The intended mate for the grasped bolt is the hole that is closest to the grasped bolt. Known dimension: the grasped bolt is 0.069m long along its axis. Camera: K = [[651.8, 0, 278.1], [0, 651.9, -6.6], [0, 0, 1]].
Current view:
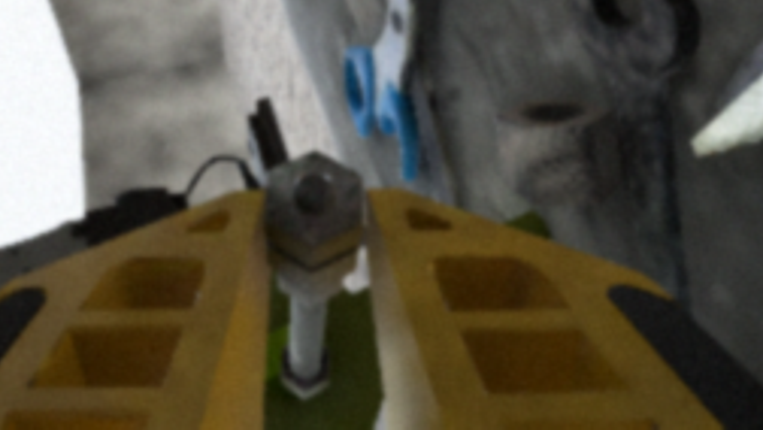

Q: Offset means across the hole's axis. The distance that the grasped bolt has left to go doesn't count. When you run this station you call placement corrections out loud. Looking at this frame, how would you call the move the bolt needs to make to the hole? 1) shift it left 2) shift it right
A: 1
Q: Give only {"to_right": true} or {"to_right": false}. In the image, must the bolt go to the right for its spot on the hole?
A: {"to_right": false}
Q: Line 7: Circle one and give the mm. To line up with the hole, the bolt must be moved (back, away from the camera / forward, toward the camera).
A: Back, away from the camera, 3.2 mm
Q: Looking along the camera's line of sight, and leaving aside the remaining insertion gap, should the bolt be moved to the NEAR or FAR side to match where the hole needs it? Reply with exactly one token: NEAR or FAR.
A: FAR
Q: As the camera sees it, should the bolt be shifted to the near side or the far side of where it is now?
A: the far side
